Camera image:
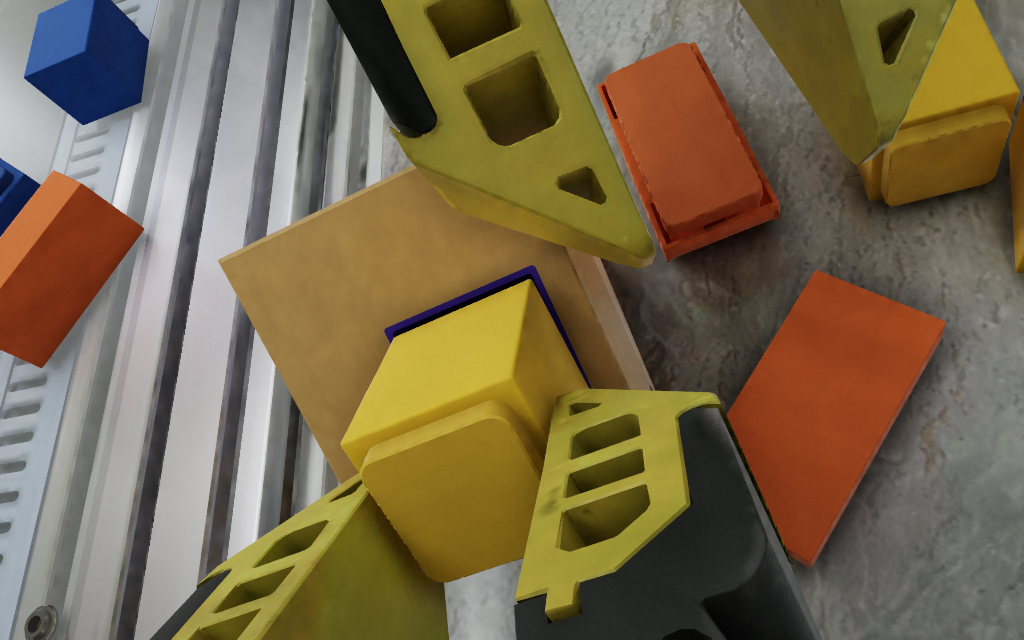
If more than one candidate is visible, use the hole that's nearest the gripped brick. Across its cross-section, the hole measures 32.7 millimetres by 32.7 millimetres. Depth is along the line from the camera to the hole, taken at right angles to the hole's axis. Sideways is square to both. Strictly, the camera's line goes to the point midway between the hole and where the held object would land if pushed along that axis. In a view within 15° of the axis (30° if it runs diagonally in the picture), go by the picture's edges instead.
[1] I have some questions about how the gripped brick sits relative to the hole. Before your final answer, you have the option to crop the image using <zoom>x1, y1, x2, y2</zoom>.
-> <zoom>360, 170, 710, 520</zoom>
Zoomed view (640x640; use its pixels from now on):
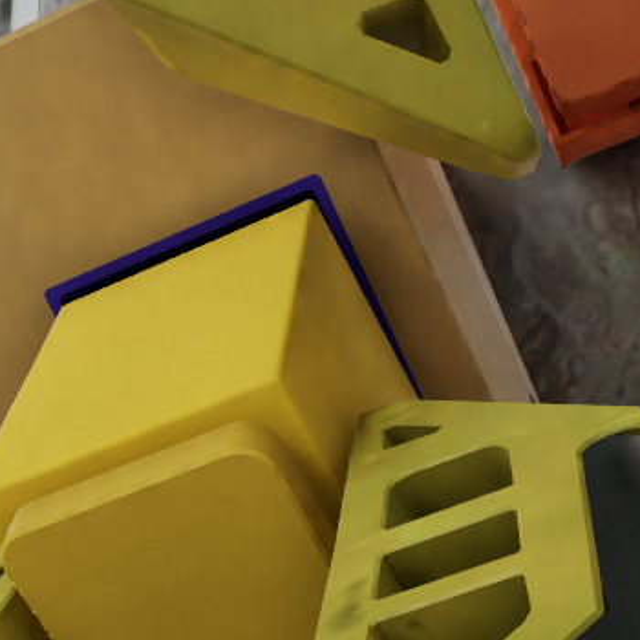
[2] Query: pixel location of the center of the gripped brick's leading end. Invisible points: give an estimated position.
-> [249, 369]
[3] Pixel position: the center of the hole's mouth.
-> [243, 370]
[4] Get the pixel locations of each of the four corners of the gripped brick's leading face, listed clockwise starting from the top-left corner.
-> [59, 306], [313, 197], [436, 432], [193, 523]
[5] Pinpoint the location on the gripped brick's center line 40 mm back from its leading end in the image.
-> [198, 589]
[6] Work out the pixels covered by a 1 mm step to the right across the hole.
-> 8.7
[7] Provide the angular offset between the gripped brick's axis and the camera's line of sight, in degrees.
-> 30°
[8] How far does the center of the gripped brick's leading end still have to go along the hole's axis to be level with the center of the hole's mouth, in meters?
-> 0.0030 m
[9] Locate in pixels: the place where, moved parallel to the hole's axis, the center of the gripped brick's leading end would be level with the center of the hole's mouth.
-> [253, 361]
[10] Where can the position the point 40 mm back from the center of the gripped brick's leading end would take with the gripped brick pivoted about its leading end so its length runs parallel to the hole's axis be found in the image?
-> [173, 525]
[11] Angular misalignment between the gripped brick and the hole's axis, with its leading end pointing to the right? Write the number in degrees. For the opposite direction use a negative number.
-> -6
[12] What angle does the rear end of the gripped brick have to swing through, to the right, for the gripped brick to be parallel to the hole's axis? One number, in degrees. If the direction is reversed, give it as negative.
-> -6
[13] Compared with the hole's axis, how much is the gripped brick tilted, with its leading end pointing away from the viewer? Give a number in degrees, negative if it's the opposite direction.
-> -7
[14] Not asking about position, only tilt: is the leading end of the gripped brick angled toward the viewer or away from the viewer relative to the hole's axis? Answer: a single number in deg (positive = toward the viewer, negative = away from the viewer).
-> 7
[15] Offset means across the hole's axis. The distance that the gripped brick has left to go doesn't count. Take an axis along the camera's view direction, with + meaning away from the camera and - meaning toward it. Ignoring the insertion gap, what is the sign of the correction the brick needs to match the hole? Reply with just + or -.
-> +
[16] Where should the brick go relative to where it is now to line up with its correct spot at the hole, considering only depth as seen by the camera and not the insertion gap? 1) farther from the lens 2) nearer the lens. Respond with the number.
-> 1
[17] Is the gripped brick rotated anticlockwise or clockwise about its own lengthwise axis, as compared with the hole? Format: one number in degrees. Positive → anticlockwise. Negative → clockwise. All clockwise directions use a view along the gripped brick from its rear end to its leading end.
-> 0
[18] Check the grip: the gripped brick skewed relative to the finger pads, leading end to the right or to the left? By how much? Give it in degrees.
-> right, 1°
